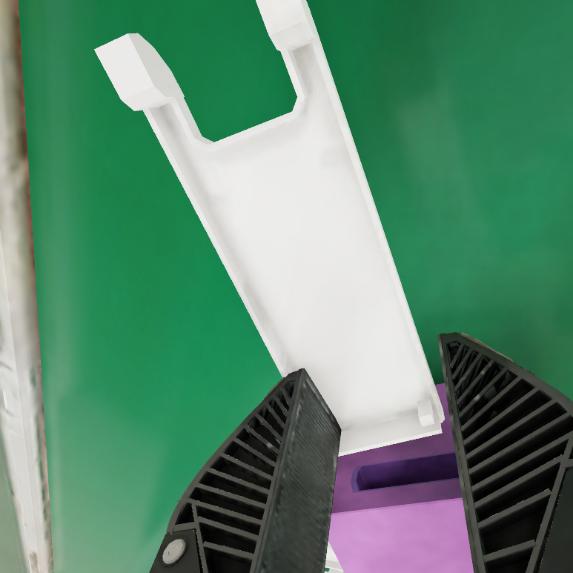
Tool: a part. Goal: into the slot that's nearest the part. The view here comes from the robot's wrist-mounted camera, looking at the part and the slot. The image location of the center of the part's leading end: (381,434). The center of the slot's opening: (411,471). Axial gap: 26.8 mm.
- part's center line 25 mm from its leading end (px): (352,366)
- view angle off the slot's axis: 47.2 deg
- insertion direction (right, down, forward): [0.31, 0.88, 0.37]
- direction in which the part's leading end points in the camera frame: [0.33, 0.85, 0.42]
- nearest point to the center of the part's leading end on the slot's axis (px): (387,408)
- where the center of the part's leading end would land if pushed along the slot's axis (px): (407,501)
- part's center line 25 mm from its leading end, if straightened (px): (353,362)

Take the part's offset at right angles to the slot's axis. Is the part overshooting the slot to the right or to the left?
left

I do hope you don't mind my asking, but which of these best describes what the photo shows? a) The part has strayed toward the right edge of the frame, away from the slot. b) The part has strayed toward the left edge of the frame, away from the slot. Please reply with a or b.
b

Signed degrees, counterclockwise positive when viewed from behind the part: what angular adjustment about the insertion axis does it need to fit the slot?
-4.6

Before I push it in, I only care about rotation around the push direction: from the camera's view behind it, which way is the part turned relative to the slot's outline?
Counterclockwise

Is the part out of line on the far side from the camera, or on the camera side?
On the camera side, 11.2 mm.

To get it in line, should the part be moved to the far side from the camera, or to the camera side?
To the far side from the camera, 11.2 mm.

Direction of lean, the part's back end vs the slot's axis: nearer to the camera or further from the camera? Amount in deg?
nearer, 3.4 deg

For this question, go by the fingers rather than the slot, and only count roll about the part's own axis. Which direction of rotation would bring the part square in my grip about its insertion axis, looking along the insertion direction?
Clockwise

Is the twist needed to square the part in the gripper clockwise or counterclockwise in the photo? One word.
clockwise
